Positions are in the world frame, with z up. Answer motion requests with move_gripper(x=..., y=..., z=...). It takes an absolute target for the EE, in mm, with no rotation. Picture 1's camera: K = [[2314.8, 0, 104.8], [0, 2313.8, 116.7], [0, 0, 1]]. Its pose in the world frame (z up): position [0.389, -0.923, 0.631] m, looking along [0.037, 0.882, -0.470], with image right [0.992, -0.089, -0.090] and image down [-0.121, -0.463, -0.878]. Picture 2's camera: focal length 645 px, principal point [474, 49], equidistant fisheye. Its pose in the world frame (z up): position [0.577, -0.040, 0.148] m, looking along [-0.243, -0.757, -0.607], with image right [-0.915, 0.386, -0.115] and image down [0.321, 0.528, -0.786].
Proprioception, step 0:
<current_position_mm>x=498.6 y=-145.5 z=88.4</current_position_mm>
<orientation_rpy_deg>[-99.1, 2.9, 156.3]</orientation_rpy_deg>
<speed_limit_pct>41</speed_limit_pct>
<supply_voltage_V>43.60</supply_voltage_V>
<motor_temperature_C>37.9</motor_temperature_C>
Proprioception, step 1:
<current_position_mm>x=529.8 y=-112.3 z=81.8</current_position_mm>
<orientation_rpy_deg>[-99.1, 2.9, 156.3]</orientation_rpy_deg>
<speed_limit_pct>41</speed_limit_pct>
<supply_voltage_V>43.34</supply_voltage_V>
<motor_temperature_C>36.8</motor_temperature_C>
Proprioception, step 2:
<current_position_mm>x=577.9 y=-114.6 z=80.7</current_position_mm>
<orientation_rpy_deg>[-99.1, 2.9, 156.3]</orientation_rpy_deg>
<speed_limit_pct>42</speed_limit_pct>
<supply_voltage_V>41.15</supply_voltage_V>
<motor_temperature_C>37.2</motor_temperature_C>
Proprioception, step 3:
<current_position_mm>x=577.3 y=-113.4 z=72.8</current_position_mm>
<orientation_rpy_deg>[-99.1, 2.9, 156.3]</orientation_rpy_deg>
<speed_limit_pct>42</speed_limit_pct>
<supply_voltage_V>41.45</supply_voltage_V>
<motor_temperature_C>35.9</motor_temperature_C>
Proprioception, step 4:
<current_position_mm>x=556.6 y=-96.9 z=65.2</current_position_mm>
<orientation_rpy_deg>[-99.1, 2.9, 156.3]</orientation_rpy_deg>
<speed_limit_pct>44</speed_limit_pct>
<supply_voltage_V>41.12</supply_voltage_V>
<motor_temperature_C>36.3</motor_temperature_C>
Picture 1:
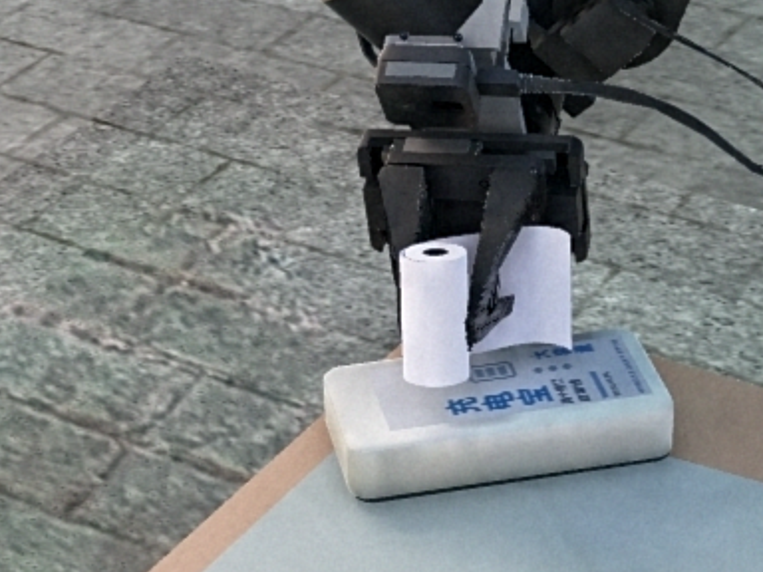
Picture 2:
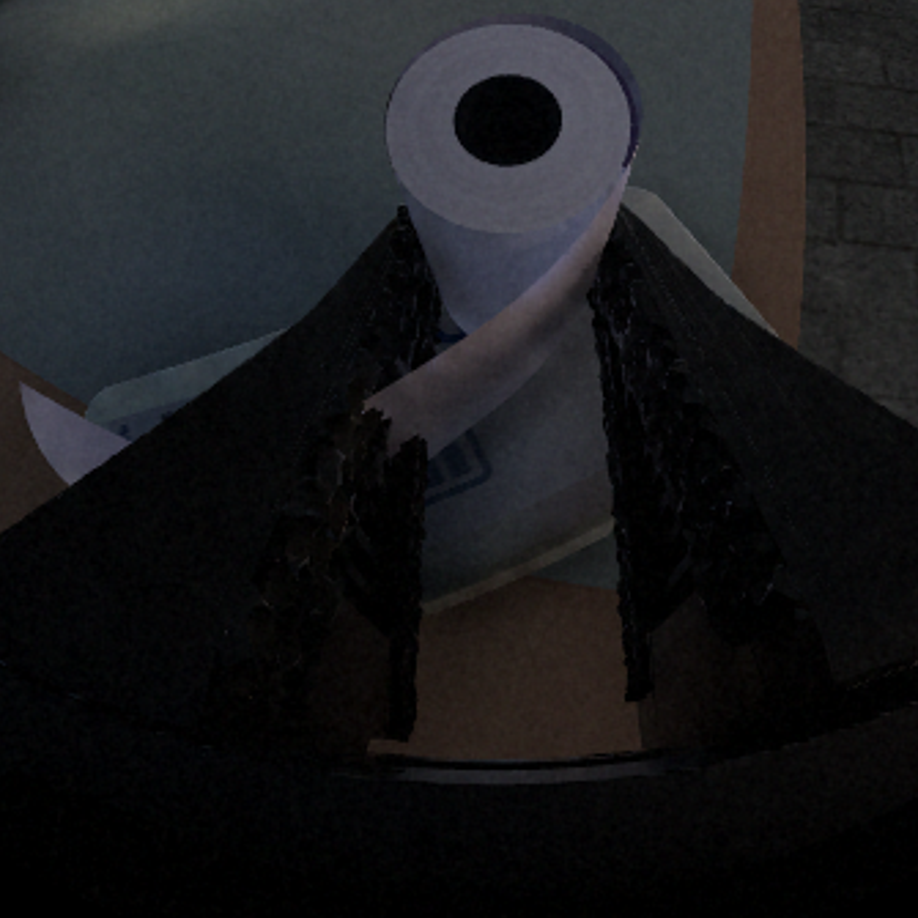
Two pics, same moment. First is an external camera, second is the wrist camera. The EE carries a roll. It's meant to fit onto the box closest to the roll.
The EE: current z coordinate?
65.2 mm
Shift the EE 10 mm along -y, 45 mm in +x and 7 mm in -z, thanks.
move_gripper(x=601.6, y=-106.9, z=58.2)
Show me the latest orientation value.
[-99.1, 2.9, 156.3]
